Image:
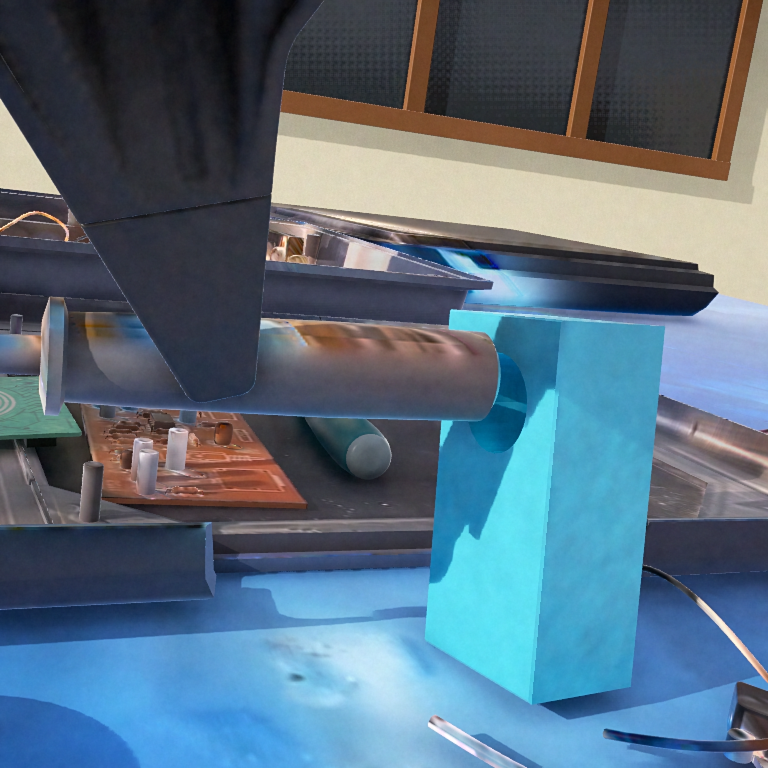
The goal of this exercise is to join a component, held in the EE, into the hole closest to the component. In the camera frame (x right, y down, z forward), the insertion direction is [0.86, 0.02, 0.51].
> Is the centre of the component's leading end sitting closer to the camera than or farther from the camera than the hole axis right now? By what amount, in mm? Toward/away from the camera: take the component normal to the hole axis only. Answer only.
Closer, 3.3 mm

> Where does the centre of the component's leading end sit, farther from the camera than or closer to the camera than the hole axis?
Closer

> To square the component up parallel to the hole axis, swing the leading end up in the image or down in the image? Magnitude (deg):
Up, 1°

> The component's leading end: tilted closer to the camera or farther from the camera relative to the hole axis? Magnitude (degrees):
Closer, 12°

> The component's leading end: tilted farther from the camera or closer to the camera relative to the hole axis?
Closer
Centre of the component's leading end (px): [486, 376]
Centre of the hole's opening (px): [495, 402]
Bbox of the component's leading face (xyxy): [468, 332, 505, 421]
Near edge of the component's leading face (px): [505, 376]
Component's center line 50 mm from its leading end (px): [227, 364]
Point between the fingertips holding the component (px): [204, 379]
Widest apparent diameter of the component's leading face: 89 px
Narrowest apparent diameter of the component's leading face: 37 px
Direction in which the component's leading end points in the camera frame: [0.94, 0.04, 0.33]
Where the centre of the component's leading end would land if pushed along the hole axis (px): [505, 377]
